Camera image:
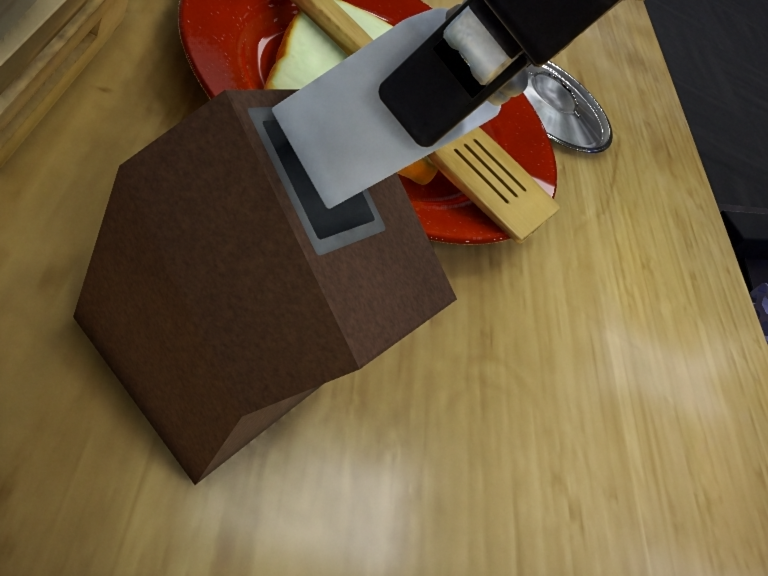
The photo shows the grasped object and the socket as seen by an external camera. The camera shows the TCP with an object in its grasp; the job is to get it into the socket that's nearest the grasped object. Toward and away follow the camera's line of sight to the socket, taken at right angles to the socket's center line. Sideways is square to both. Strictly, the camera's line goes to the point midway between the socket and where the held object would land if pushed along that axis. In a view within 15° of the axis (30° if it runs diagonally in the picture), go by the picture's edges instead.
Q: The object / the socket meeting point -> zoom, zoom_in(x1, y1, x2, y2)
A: zoom_in(150, 40, 420, 310)
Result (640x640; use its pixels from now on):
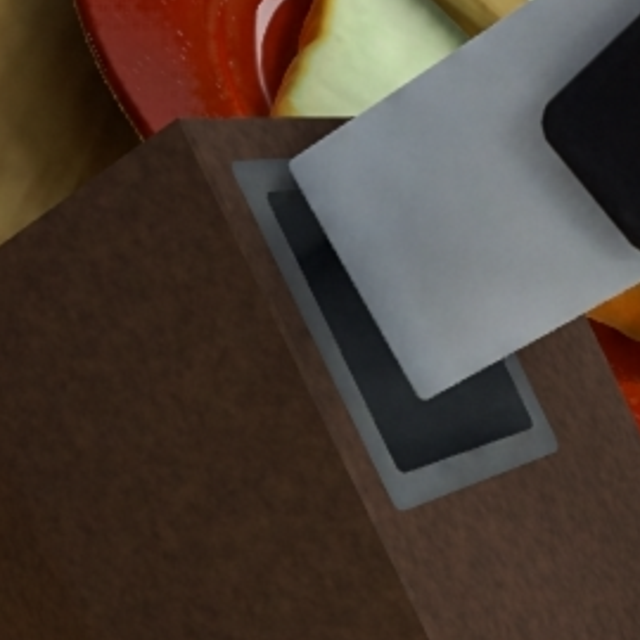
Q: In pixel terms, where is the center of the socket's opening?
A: x=409, y=318
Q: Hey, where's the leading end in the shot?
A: x=409, y=260
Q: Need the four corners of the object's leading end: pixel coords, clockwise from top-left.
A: x=283, y=163, x=401, y=130, x=519, y=344, x=418, y=404
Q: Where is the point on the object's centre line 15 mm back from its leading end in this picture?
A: x=495, y=208
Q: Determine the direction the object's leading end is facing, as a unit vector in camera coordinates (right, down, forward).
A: [-0.79, 0.37, 0.48]
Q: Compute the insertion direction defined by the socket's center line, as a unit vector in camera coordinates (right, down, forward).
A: [-0.79, 0.36, 0.49]
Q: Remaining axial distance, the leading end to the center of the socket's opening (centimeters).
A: 0.20 cm
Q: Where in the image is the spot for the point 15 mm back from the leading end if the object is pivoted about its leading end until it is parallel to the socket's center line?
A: x=495, y=208
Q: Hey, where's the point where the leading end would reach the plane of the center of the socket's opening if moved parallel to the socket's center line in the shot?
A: x=398, y=267
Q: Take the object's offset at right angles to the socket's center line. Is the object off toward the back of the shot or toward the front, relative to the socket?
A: Toward the back
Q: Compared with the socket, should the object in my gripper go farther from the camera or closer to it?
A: It should go closer to the camera.
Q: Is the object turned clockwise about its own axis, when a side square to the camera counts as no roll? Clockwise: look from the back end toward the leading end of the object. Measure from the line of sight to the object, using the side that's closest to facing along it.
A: Yes
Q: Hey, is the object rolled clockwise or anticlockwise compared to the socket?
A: Anticlockwise
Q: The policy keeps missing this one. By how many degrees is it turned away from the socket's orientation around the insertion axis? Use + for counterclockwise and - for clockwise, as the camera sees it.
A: 7.3°
